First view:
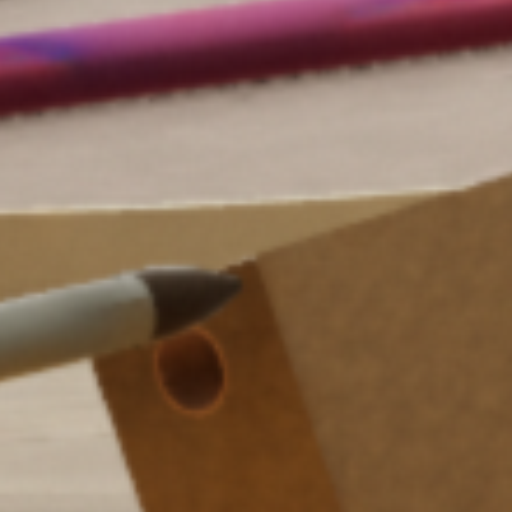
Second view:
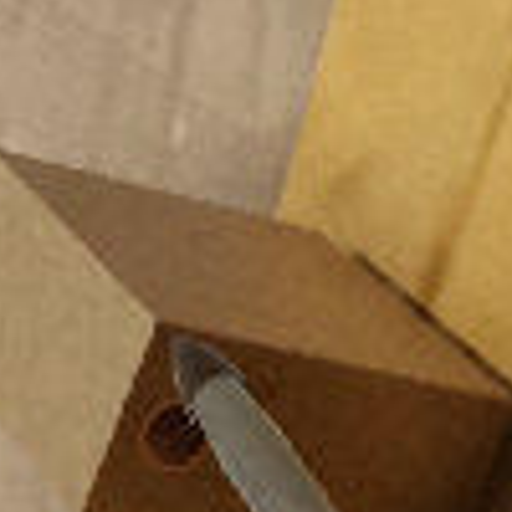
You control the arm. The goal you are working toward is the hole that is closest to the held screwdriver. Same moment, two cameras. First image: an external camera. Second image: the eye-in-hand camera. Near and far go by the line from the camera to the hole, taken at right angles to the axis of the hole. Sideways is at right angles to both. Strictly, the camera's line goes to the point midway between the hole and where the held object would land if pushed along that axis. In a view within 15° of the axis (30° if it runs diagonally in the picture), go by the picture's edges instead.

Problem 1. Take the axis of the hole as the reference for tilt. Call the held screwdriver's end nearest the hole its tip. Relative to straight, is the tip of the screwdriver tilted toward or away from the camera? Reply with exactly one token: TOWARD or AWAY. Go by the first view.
TOWARD
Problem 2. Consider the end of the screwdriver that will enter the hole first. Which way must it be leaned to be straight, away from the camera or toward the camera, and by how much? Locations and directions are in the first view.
Away from the camera, 5°
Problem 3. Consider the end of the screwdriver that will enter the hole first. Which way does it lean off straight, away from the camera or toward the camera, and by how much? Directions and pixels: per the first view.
Toward the camera, 5°
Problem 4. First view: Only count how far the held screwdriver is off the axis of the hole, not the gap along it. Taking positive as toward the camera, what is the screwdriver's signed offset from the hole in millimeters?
+8 mm
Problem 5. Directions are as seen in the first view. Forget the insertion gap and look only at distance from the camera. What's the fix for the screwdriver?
Move it away from the camera.
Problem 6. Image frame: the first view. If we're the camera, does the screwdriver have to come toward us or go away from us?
away from us
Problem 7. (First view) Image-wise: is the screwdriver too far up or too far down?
Too far up
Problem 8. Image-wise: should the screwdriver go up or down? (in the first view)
Down
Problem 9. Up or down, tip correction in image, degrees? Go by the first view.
Up 3°
